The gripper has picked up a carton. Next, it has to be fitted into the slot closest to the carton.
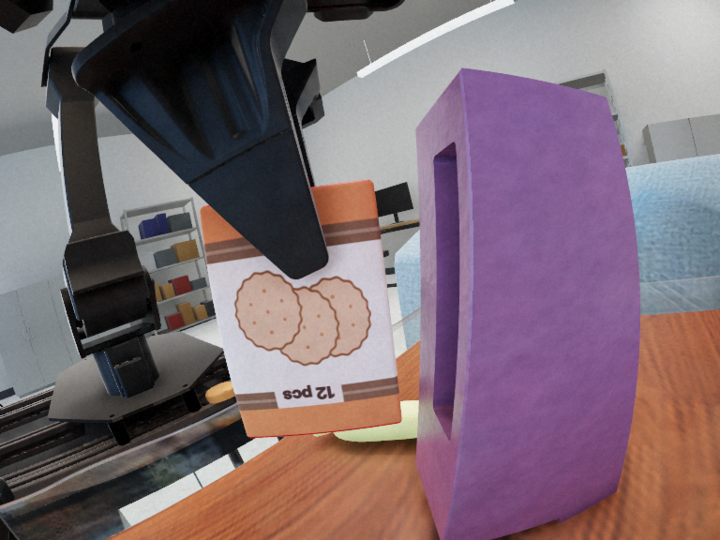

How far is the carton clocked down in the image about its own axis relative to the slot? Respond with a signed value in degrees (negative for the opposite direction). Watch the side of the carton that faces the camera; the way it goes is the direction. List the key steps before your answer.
Across its leading end, its midline runs from (370, 183) to (398, 410)
Matched to the slot, that would run from (371, 182) to (398, 410)
So it's rolled about 1° up in the image
Final answer: -1
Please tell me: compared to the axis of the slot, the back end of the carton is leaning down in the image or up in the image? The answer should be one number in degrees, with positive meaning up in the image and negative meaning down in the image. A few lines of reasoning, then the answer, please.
Leading end at (386, 305)
30 mm back along its center line: (286, 318)
If it were straight, that would be at (284, 309)
The difference has a component of 9.8 px down in the image
At about 3.38 px/mm, that's 9.8 / 3.38 = 2.9 mm
Its back end leans asin(2.9 / 30) = 6° that way, so its leading end points up in the image
Final answer: -6
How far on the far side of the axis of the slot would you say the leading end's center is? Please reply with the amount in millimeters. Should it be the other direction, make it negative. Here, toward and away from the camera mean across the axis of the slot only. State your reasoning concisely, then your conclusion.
Leading end at (386, 305), slot at (446, 298)
Gap along the axis ≈ 12.8 mm
Pushed straight in, it lands at (429, 303)
Its miss has a component of 17.6 px away from the camera
Scale that way ≈ 0.98 px/mm
Offset = 17.6 / 0.98 = 18.0 mm
Final answer: 18.0
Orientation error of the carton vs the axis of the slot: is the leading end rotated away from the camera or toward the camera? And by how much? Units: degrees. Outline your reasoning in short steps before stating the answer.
Leading end at (386, 305)
30 mm back along its center line: (286, 318)
If it were straight, that would be at (284, 309)
The difference has a component of 0.5 px away from the camera
At about 0.59 px/mm, that's 0.5 / 0.59 = 0.8 mm
Its back end leans asin(0.8 / 30) = 2° that way, so its leading end points toward the camera
Final answer: toward, 2°
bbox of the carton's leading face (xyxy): [368, 178, 403, 424]
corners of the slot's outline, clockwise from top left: (433, 157), (455, 140), (450, 443), (432, 408)
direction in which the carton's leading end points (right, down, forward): [0.99, -0.14, 0.03]
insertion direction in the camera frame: [1.00, -0.04, 0.05]
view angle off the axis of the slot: 73°
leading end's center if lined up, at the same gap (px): (395, 300)
